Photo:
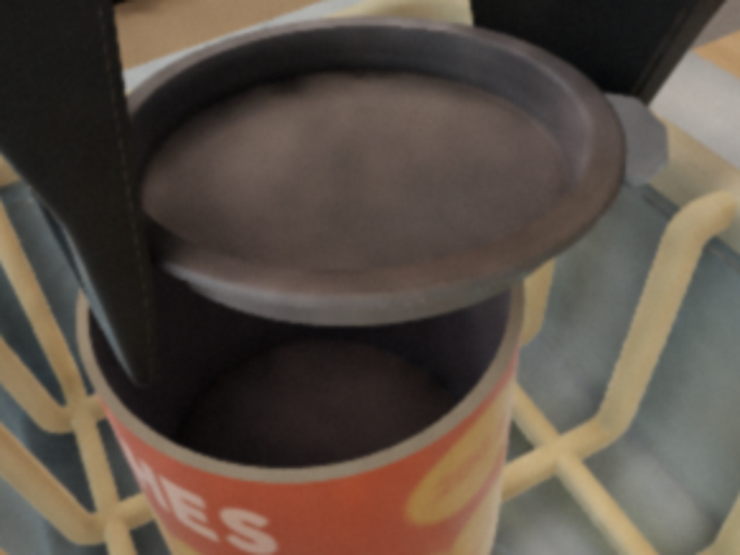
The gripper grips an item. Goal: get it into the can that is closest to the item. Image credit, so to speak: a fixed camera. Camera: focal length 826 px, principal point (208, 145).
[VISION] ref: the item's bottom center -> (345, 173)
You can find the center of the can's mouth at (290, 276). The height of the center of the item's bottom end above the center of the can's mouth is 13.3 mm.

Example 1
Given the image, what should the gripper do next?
Tilt the item's top 2.3° left and 7.4° to the near side, pivoting on its bottom. Move the item 9 mm left and 5 mm to the near side. Then slide it straight in.
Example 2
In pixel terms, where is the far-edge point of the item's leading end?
(325, 74)
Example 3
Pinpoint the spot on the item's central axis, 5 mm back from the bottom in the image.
(344, 142)
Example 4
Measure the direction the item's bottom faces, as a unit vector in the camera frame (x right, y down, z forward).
[0.13, 0.84, 0.53]
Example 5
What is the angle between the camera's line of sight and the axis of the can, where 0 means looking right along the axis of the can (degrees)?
41.3
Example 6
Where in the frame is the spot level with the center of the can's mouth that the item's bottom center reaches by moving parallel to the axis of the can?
(351, 241)
